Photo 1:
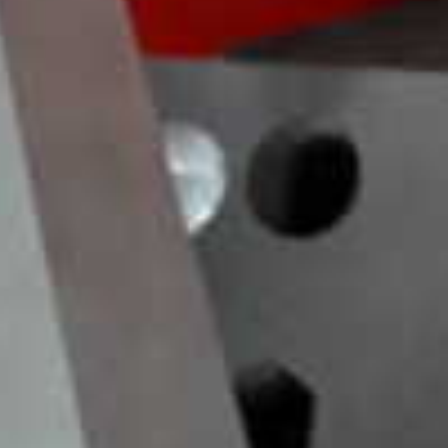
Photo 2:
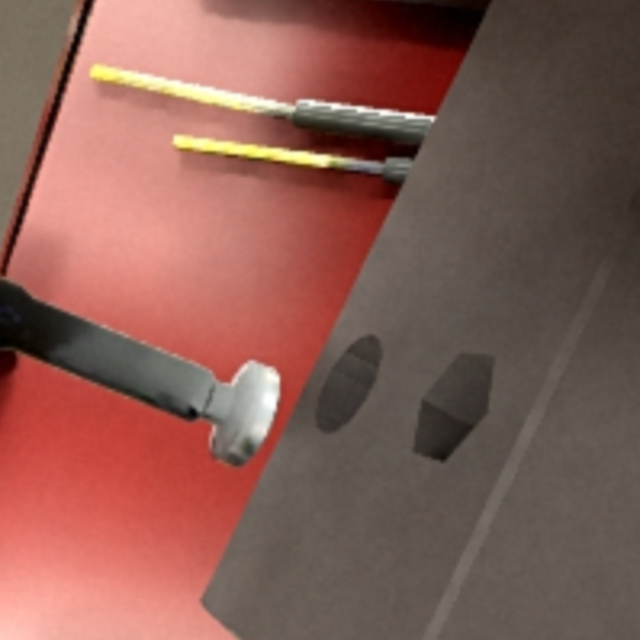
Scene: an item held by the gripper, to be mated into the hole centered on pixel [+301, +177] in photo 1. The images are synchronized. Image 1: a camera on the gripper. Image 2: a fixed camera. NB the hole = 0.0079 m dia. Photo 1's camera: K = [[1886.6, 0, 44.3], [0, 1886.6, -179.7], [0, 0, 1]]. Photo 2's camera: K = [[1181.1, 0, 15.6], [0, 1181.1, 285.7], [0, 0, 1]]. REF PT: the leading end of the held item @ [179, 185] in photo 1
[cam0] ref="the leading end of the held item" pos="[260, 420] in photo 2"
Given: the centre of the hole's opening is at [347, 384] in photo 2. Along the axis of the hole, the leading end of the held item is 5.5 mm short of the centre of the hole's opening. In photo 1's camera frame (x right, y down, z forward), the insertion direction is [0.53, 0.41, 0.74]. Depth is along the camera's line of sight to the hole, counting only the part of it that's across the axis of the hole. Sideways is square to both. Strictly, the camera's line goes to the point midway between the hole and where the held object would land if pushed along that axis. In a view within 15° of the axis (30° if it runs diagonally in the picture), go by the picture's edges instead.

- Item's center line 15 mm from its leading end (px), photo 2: [55, 337]
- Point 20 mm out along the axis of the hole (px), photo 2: [99, 254]
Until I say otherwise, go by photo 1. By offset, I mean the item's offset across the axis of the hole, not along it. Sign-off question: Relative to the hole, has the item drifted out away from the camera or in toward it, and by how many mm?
Out away from the camera, 3.9 mm
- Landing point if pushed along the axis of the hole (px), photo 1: [220, 208]
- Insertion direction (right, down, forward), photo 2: [0.88, 0.45, 0.12]
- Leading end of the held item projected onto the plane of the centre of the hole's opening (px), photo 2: [329, 456]
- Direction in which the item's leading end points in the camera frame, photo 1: [0.58, 0.45, 0.67]
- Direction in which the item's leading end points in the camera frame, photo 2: [0.92, 0.38, 0.07]
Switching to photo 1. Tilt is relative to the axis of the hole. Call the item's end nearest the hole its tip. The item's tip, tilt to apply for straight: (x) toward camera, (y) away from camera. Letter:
y
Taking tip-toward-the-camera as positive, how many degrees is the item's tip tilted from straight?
5.6 degrees
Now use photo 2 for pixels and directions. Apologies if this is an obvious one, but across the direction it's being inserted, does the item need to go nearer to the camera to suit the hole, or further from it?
further
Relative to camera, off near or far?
Near
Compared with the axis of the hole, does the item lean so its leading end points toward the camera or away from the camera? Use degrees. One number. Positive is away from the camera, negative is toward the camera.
-2.7
